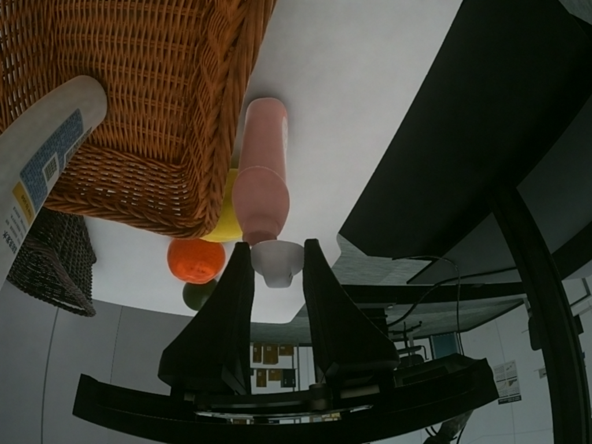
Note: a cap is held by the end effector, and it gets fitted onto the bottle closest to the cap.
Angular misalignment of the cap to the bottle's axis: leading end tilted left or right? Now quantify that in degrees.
0 deg
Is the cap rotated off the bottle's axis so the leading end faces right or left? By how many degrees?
0 deg
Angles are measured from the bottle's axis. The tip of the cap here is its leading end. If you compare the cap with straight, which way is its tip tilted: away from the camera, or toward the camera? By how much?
Toward the camera, 8 degrees
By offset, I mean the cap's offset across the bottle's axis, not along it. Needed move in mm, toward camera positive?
-3.1 mm
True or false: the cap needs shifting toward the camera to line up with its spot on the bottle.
False
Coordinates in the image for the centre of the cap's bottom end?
(277, 250)
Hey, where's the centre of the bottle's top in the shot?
(259, 239)
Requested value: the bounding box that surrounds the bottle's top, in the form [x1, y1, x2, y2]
[241, 229, 277, 248]
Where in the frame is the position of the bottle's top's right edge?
(277, 240)
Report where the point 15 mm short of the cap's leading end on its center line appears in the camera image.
(277, 278)
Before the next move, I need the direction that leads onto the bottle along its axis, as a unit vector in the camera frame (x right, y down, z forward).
[-0.03, -0.81, 0.59]
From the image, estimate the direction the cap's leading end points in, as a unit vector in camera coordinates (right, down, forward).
[-0.02, -0.88, 0.47]
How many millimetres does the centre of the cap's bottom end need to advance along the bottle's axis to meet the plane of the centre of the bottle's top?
8.1 mm
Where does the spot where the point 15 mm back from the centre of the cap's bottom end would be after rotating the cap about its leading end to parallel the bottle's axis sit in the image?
(277, 277)
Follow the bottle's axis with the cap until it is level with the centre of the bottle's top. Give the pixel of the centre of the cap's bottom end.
(278, 237)
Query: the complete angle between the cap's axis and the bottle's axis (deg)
8 deg
